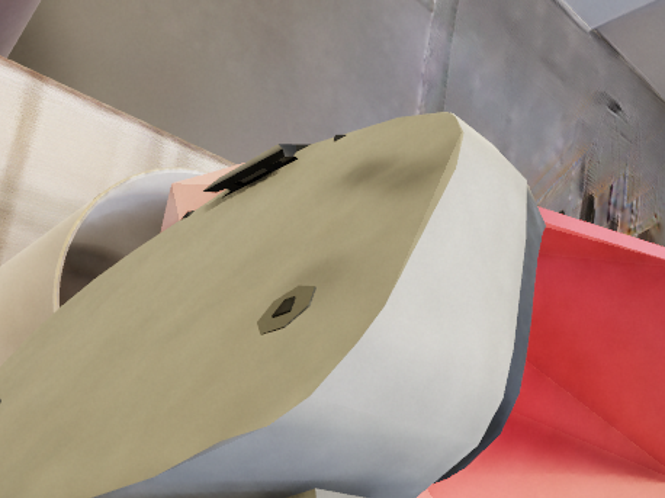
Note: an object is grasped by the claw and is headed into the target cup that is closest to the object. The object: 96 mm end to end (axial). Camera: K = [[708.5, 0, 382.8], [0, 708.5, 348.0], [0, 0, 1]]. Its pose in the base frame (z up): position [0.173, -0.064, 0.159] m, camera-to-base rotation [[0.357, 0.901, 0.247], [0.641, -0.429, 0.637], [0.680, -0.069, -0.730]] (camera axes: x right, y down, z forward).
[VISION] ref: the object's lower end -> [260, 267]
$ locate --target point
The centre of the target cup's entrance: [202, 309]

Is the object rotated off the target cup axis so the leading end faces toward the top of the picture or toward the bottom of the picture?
up
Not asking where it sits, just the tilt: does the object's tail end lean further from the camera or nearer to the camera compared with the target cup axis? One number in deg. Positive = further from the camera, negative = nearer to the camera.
-20
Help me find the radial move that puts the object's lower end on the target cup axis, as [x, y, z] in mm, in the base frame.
[5.8, -4.2, 0.0]
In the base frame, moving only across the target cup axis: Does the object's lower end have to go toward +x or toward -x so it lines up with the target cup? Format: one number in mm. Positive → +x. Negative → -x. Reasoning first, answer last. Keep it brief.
Move toward the bottom of the picture ≈ 6.4 mm, along [0.98, -0.17, 0.00]
Move further from the camera ≈ -3.1 mm, along [0.17, 0.98, 0.00]
x: 6.4 × 0.98 + -3.1 × 0.17 = 5.7 mm
So: 5.7
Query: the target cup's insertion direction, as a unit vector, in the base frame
[0.00, 0.00, -1.00]
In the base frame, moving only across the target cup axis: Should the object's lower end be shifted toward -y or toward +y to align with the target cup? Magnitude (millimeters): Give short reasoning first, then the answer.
Move toward the bottom of the picture ≈ 6.4 mm, along [0.98, -0.17, 0.00]
Move further from the camera ≈ -3.1 mm, along [0.17, 0.98, 0.00]
y: 6.4 × -0.17 + -3.1 × 0.98 = -4.1 mm
So: 4.1 mm -y
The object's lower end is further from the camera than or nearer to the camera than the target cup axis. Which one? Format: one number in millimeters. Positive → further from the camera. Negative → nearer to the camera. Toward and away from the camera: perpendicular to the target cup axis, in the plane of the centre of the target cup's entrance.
3.1
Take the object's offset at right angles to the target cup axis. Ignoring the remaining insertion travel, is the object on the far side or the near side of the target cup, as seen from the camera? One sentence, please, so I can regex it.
It is on the far side.
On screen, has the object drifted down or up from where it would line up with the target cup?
Up
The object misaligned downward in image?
No
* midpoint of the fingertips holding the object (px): [471, 321]
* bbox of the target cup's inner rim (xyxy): [59, 172, 312, 447]
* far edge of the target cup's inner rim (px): [307, 281]
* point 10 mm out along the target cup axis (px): [222, 304]
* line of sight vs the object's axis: 24°
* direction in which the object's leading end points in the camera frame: [-0.46, -0.36, 0.81]
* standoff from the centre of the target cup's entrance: 25.7 mm
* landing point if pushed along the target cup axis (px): [205, 282]
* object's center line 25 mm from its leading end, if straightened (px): [327, 248]
